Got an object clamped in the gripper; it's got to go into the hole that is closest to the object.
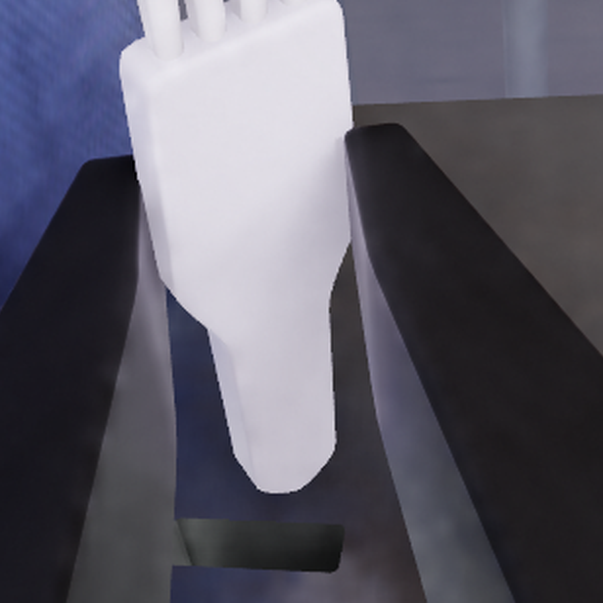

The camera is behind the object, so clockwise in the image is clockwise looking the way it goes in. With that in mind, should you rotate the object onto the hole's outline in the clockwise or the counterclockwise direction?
Rotate it in the clockwise direction.
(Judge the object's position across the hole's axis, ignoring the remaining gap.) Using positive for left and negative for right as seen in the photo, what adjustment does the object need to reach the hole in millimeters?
+5 mm
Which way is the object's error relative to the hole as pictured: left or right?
Right
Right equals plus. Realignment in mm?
-5 mm
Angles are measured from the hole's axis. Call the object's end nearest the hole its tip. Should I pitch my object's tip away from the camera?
No.
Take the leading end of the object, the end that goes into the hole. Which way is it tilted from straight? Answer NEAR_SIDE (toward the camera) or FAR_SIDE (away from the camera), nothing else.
FAR_SIDE
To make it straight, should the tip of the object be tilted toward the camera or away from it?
The tip should be tilted 7° toward the camera.
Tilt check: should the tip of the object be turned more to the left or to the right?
right
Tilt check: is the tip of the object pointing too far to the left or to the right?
left
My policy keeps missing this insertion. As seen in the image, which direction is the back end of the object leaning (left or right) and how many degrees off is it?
Right, 4 degrees
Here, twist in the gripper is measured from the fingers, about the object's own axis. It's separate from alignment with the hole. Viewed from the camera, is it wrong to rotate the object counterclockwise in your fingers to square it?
Yes
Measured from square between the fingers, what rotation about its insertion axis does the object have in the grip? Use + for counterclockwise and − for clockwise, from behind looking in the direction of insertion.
26°
